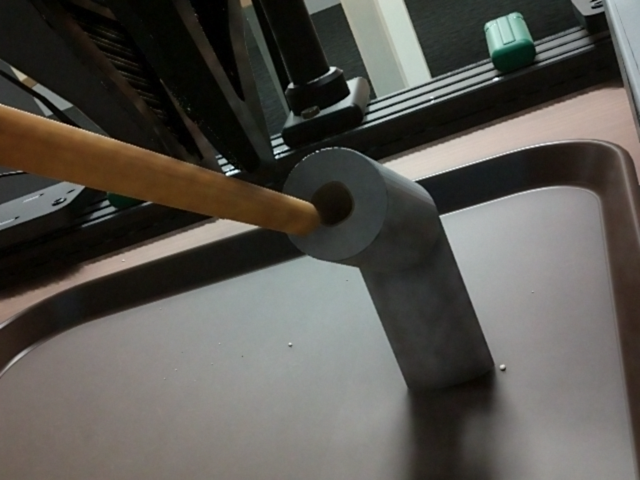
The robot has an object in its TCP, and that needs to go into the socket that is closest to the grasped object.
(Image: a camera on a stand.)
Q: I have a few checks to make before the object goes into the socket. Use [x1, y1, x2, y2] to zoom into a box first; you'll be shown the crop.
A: [240, 160, 370, 290]
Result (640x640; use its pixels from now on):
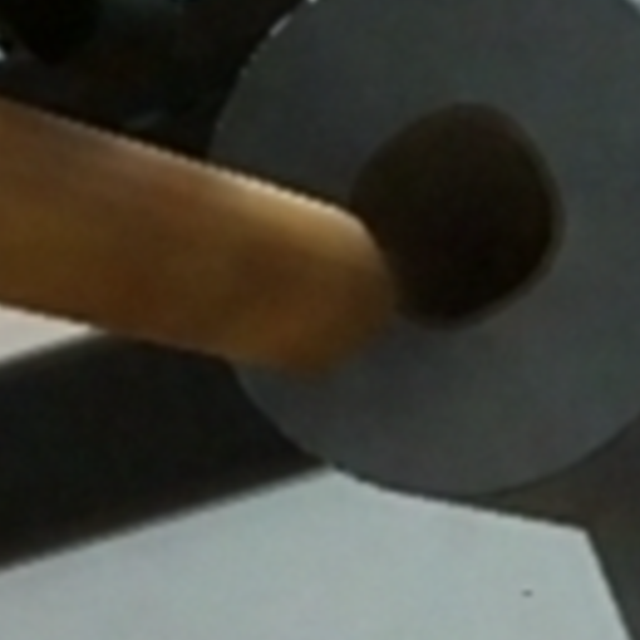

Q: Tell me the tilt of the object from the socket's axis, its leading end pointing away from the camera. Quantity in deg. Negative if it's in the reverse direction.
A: 0

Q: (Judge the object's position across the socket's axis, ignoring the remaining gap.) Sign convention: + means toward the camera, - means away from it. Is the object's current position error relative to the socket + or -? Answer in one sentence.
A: The error is -.

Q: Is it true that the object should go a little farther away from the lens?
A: No
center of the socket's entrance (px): (456, 216)
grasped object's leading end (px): (328, 294)
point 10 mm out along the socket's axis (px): (385, 192)
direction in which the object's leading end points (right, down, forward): [0.34, 0.08, 0.94]
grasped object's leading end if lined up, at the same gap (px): (381, 190)
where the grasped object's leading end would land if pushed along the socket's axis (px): (404, 316)
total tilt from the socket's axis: 0°
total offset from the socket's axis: 5.4 mm
